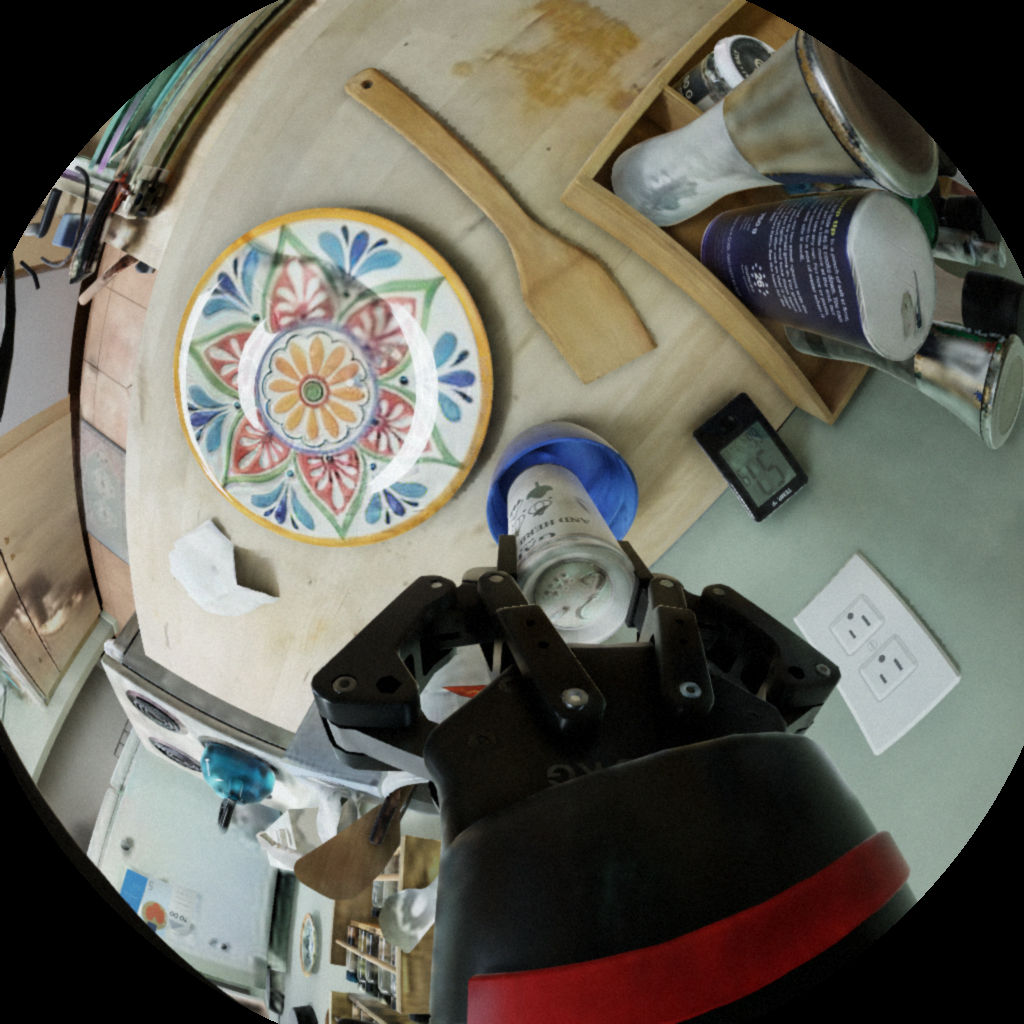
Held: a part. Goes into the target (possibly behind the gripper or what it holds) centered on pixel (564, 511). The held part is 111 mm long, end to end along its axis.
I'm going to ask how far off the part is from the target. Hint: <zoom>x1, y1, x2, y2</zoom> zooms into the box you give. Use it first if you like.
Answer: <zoom>280, 170, 790, 680</zoom>
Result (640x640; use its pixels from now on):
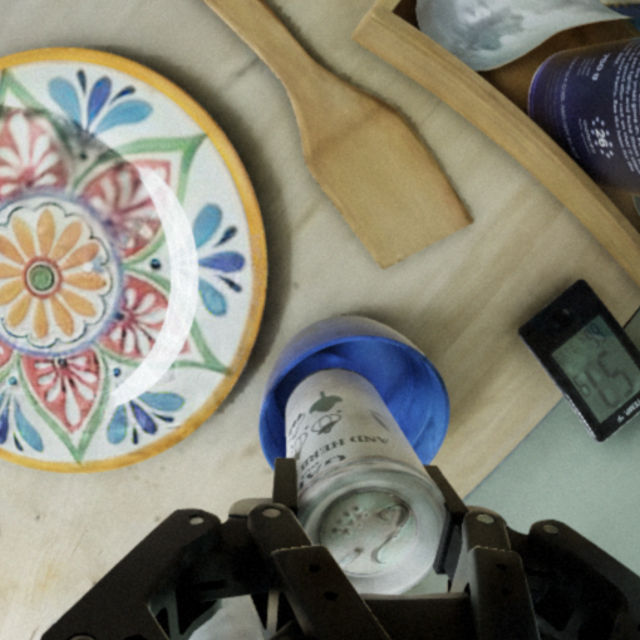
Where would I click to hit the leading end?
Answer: (334, 415)
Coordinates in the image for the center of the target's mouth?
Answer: (357, 428)
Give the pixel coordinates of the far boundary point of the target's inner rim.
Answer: (376, 495)
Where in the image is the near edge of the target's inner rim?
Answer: (332, 345)
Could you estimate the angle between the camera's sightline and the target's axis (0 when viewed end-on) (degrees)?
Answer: 34°
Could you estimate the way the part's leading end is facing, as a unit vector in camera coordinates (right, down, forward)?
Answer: [-0.01, -0.37, 0.93]
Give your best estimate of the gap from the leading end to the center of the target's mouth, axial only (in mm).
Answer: 15.9 mm
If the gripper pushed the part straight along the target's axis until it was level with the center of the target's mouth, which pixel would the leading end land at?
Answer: (330, 400)
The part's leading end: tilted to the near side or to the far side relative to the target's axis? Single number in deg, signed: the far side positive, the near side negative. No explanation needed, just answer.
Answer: 11
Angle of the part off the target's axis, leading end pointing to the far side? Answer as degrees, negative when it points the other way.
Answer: 11
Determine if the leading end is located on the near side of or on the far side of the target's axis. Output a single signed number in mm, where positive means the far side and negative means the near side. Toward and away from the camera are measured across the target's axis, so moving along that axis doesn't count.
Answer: -21.8
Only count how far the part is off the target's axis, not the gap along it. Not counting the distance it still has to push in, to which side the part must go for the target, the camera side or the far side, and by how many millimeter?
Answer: To the far side, 21.8 mm.
